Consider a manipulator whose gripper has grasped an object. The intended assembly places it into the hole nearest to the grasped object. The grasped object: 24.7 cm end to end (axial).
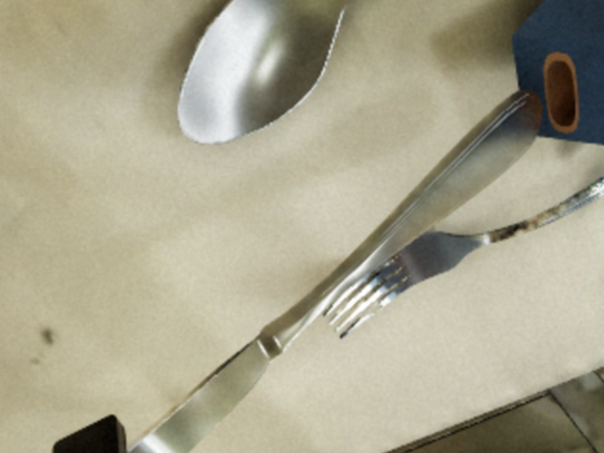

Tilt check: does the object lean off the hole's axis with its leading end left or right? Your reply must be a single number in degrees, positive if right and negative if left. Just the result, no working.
7
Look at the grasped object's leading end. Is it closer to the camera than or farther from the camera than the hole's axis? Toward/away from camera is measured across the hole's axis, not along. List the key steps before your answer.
Leading end at [537, 107], hole at [561, 94]
Gap along the axis ≈ 4.0 mm
Pushed straight in, it lands at [544, 99]
Its miss has a component of 12.3 px farther from the camera
Scale that way ≈ 2.57 px/mm
Offset = 12.3 / 2.57 = 4.8 mm
Answer: farther
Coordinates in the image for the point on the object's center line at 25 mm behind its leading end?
[483, 155]
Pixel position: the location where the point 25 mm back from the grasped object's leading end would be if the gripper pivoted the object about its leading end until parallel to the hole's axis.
[490, 162]
